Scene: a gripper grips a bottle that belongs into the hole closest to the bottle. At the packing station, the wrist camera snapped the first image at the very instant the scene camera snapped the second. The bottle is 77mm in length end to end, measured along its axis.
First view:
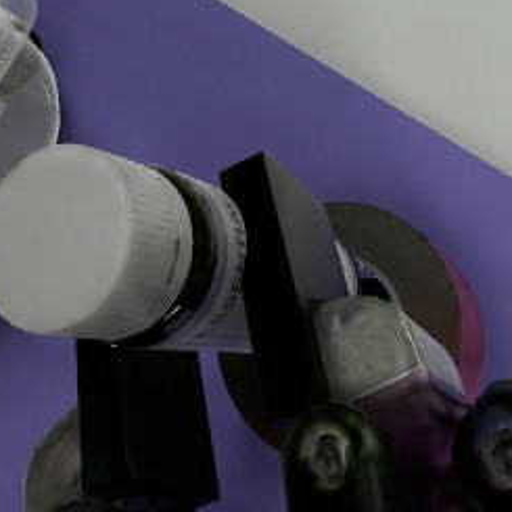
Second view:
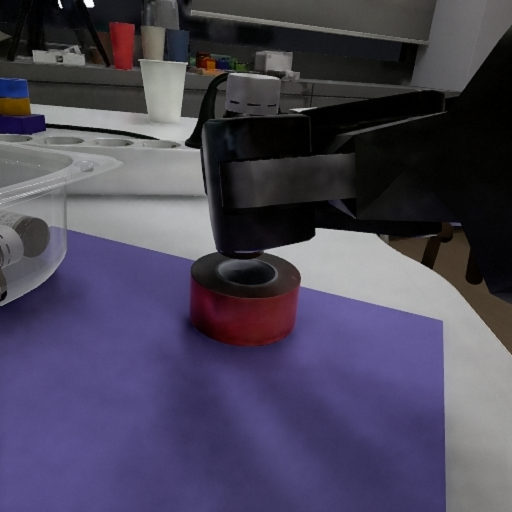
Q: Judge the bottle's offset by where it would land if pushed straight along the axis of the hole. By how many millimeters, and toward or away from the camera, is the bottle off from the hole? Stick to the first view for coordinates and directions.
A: 4.4 mm away from the camera.
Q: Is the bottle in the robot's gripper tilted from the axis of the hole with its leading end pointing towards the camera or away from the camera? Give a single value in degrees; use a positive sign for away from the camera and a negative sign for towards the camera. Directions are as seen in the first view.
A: 1
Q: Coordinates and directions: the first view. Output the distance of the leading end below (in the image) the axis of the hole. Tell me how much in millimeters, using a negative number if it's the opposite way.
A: -5.6
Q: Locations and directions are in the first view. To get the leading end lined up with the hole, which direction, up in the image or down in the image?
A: Down
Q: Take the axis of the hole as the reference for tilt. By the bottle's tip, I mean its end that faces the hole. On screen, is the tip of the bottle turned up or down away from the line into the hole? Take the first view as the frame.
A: up
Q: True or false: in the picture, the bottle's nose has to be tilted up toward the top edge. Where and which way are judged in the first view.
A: False
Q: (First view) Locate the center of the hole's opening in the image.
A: (332, 329)
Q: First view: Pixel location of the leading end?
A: (305, 290)
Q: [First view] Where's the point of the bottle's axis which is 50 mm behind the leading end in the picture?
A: (172, 261)
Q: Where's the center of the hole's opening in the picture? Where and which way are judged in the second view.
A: (247, 271)
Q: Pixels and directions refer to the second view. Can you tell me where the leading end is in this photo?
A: (239, 249)
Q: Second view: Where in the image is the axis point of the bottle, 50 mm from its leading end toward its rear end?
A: (248, 143)
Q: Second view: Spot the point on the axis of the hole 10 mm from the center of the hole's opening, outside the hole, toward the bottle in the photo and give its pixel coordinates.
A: (248, 251)
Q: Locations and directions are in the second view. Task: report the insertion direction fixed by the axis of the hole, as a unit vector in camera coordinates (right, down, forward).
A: [-0.08, 0.91, 0.40]
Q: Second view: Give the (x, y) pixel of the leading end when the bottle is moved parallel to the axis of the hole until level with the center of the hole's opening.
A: (238, 265)
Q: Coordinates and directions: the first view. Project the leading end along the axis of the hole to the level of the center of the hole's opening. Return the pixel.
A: (320, 295)
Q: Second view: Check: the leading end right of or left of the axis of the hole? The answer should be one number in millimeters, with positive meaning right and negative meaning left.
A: -4.3
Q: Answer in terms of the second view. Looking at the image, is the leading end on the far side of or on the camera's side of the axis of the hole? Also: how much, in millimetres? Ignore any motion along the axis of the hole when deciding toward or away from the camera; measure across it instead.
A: Far side, 5.6 mm
